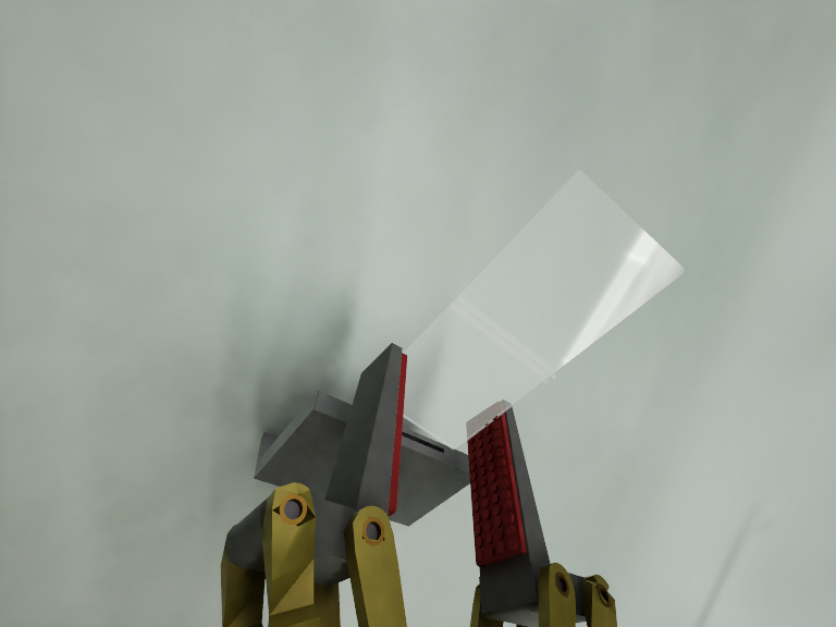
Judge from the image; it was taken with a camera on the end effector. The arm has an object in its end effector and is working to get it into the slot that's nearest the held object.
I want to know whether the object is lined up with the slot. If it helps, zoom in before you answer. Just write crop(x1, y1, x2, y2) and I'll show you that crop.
crop(250, 80, 650, 480)
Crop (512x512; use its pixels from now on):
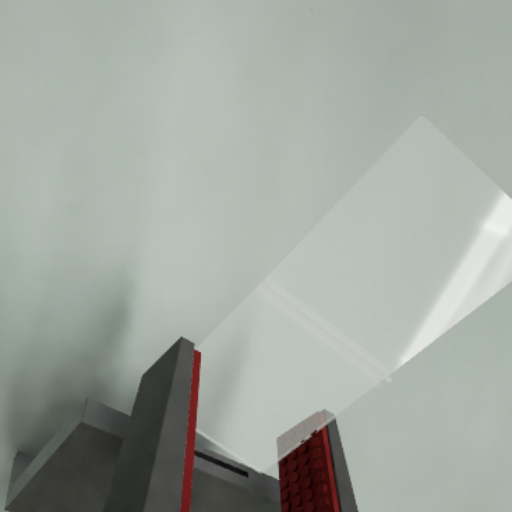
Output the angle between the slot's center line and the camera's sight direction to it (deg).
49°
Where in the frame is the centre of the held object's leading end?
(206, 436)
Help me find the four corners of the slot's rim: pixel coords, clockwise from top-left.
(131, 422), (247, 472), (248, 477), (130, 428)
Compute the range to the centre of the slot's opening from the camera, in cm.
17.0 cm
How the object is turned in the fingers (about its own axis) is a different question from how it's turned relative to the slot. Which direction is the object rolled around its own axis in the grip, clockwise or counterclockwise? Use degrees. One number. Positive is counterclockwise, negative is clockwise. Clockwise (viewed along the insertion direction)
-12
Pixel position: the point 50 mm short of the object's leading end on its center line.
(310, 344)
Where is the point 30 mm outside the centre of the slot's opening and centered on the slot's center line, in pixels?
(248, 401)
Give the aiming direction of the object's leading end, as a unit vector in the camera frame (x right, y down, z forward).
[-0.61, 0.66, 0.44]
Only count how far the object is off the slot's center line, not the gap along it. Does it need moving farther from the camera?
No.
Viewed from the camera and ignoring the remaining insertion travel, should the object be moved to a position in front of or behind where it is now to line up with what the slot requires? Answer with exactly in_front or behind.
in_front
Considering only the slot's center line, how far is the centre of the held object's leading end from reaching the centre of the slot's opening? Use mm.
7.4 mm
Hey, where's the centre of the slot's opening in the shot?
(192, 451)
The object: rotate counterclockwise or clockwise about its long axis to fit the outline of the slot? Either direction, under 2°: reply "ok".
Counterclockwise
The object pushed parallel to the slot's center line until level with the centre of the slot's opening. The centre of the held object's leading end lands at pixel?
(193, 448)
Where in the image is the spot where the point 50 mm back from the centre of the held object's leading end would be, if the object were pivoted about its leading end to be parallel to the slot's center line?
(309, 344)
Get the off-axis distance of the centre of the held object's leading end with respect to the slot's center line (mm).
1.6 mm
